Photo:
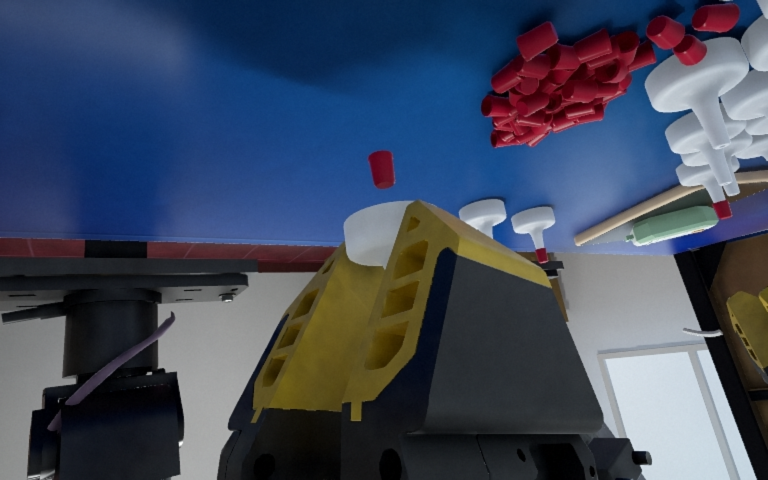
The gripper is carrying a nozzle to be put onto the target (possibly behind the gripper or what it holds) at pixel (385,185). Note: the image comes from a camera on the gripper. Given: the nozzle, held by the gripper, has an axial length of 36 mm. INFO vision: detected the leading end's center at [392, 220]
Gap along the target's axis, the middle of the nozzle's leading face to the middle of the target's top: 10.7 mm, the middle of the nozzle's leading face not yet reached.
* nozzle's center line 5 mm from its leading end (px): [394, 234]
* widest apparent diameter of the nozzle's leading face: 98 px
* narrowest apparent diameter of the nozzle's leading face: 34 px
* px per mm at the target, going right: 3.1
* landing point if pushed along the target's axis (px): [387, 190]
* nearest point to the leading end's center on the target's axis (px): [390, 216]
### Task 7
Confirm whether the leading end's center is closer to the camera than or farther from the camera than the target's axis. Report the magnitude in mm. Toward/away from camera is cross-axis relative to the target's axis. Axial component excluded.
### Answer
farther, 4.5 mm
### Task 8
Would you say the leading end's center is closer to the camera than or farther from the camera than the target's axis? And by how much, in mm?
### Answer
farther, 4.5 mm
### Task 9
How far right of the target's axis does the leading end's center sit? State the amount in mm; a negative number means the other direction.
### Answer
0.5
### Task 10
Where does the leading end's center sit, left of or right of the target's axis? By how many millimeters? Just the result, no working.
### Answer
right, 0.5 mm
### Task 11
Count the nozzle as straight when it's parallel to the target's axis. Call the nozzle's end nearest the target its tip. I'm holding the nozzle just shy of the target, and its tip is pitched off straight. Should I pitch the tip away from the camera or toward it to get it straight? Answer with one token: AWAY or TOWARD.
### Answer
TOWARD
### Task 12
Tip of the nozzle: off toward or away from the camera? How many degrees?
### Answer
Away, 2°
